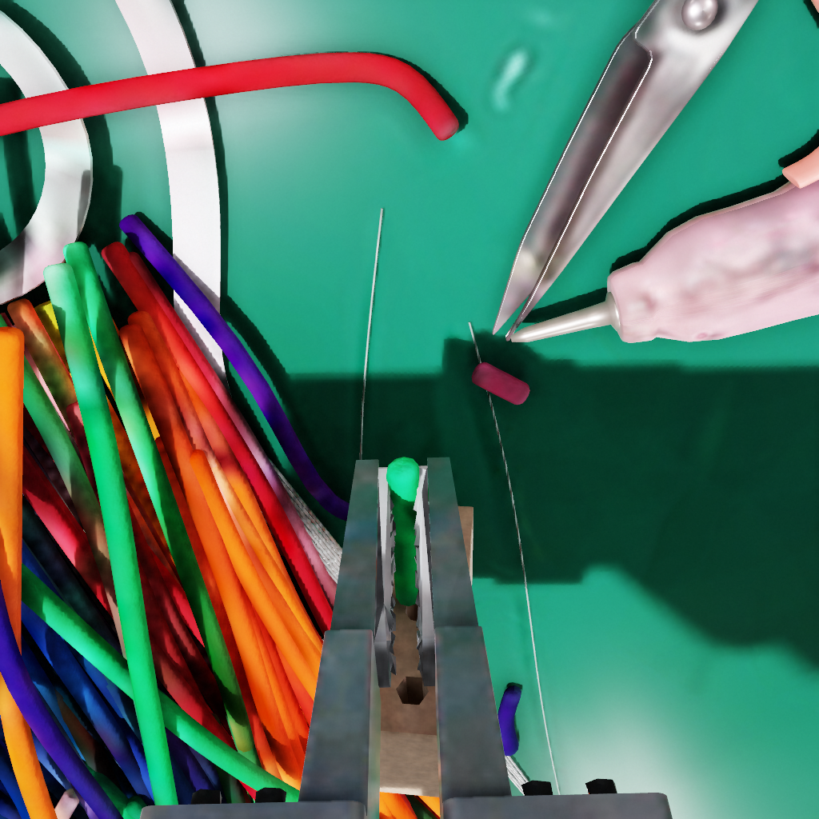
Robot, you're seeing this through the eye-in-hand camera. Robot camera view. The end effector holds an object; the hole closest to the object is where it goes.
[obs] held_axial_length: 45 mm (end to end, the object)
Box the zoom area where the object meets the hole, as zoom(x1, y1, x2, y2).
zoom(340, 510, 480, 650)
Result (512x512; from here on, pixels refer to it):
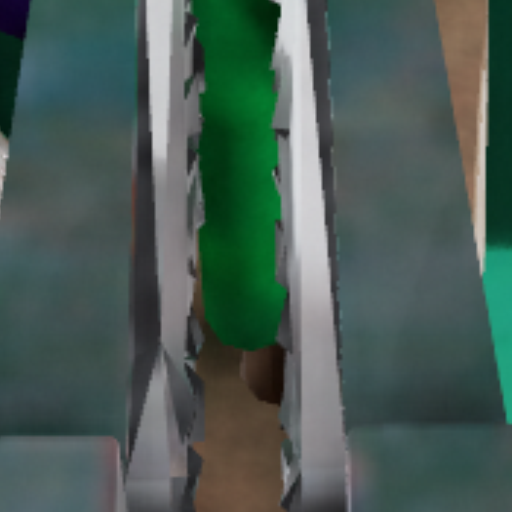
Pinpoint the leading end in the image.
(255, 318)
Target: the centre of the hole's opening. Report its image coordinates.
(297, 357)
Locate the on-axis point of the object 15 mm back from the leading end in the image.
(247, 177)
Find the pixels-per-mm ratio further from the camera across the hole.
13.9
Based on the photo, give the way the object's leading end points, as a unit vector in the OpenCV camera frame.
[0.03, 0.73, 0.68]
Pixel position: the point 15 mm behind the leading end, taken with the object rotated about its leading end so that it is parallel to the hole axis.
(243, 176)
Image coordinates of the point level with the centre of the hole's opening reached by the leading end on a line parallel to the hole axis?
(256, 327)
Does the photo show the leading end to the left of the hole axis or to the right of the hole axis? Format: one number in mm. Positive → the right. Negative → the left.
-2.4
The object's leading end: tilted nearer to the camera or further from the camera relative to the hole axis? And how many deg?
0.4° further
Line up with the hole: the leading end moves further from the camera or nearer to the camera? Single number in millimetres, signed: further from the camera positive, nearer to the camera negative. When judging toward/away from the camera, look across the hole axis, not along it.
-2.4
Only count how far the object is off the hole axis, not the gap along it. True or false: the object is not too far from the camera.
False
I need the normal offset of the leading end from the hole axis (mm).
3.4
